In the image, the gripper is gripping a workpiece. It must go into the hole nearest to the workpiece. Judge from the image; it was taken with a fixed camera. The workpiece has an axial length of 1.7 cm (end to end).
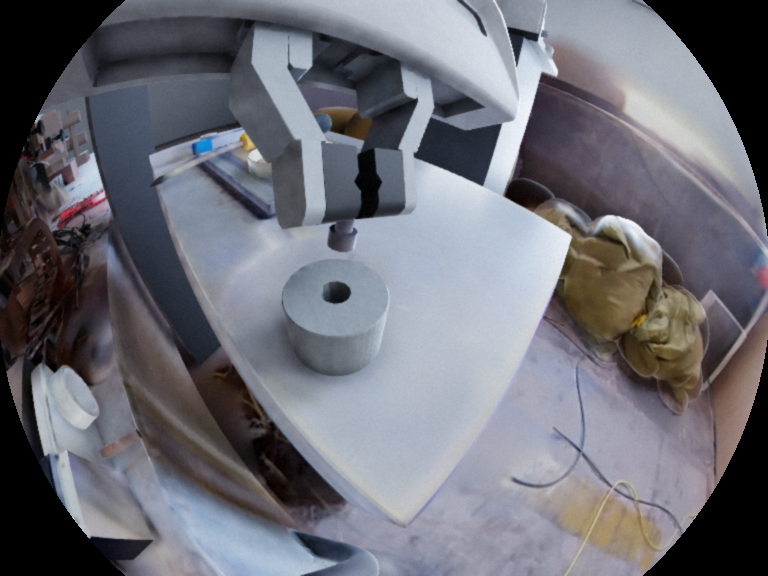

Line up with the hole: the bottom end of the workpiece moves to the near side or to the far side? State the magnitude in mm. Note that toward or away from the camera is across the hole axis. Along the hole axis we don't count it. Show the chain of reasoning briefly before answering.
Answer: Bottom at (340, 245), hole at (335, 292)
Gap along the axis ≈ 15.4 mm
Pushed straight in, it lands at (339, 284)
Its miss has a component of 7.8 px to the far side
Scale that way ≈ 2.22 px/mm
Offset = 7.8 / 2.22 = 3.5 mm
Answer: 3.5 mm to the near side

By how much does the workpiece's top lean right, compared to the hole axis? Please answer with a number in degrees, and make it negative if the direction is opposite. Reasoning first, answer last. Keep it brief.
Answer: Bottom at (340, 245)
10 mm back along its center line: (346, 212)
If it were straight, that would be at (342, 214)
The difference has a component of 4.7 px right
At about 3.78 px/mm, that's 4.7 / 3.78 = 1.2 mm
Its top leans asin(1.2 / 10) = 7° that way, so its bottom points left
Answer: 7

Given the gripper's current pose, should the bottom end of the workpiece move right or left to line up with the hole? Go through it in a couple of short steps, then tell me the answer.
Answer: Bottom at (340, 245), hole at (335, 292)
Gap along the axis ≈ 15.4 mm
Pushed straight in, it lands at (339, 284)
Its miss has a component of 4.0 px right
Scale that way ≈ 3.15 px/mm
Offset = 4.0 / 3.15 = 1.3 mm
Answer: Left

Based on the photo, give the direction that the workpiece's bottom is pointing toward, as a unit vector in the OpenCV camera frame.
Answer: [-0.24, 0.78, 0.57]
